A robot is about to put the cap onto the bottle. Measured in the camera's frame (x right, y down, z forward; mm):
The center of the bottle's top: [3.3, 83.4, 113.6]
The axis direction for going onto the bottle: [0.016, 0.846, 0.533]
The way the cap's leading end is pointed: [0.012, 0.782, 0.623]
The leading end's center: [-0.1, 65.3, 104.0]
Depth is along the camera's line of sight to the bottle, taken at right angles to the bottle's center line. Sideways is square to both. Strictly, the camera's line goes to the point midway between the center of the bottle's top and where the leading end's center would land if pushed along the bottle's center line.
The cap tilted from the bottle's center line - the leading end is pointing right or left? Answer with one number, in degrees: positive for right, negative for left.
-0.2

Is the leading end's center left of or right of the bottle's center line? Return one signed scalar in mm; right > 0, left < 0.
-3.1

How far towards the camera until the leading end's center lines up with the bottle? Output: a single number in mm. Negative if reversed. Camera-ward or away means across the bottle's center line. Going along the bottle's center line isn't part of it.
1.6

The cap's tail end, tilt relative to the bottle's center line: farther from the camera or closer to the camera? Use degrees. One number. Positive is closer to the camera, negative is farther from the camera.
6.3
